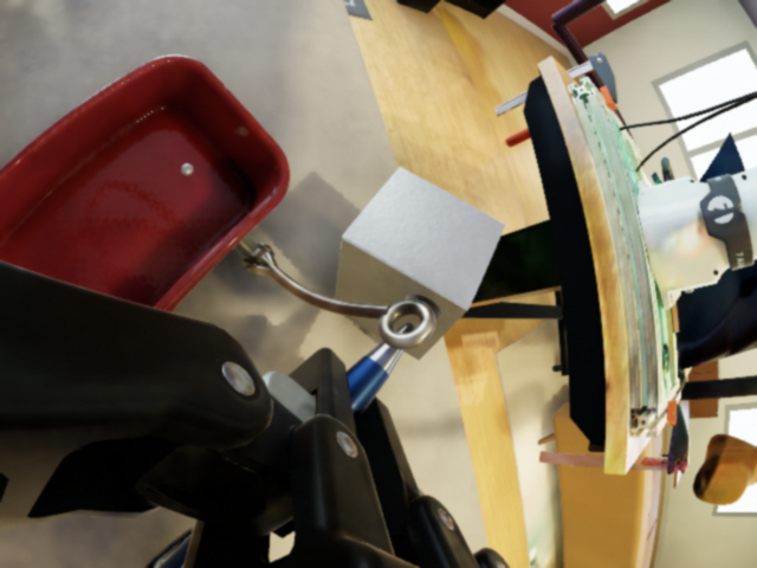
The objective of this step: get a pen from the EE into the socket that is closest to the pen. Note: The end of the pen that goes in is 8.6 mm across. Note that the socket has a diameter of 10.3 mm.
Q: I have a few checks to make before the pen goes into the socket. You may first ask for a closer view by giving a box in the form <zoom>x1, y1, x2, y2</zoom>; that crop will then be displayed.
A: <zoom>280, 240, 460, 420</zoom>
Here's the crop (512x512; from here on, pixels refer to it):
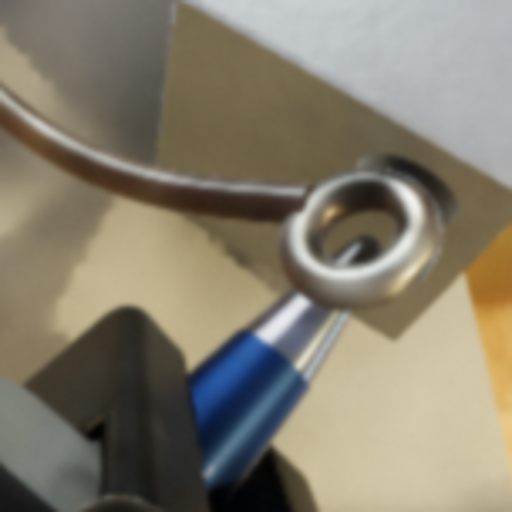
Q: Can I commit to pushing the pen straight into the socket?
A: Not yet. Swing the pen's tail end 10° right and 3° closer to the camera, pivoting on its leading end. Move the pen 7.9 mm closer to the camera. Then slide it straight in.
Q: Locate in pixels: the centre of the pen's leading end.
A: (373, 242)
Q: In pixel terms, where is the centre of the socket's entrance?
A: (407, 191)
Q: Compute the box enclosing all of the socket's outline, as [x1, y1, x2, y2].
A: [356, 153, 458, 226]
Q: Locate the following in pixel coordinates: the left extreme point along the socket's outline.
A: (357, 163)
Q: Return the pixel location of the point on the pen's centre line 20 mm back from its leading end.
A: (239, 400)
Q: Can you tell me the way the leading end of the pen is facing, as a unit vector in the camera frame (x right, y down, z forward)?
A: [0.63, -0.67, 0.39]
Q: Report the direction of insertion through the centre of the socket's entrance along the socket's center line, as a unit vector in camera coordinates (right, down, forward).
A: [0.49, -0.73, 0.47]
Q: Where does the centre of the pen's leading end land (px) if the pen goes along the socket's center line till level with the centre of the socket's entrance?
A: (384, 223)
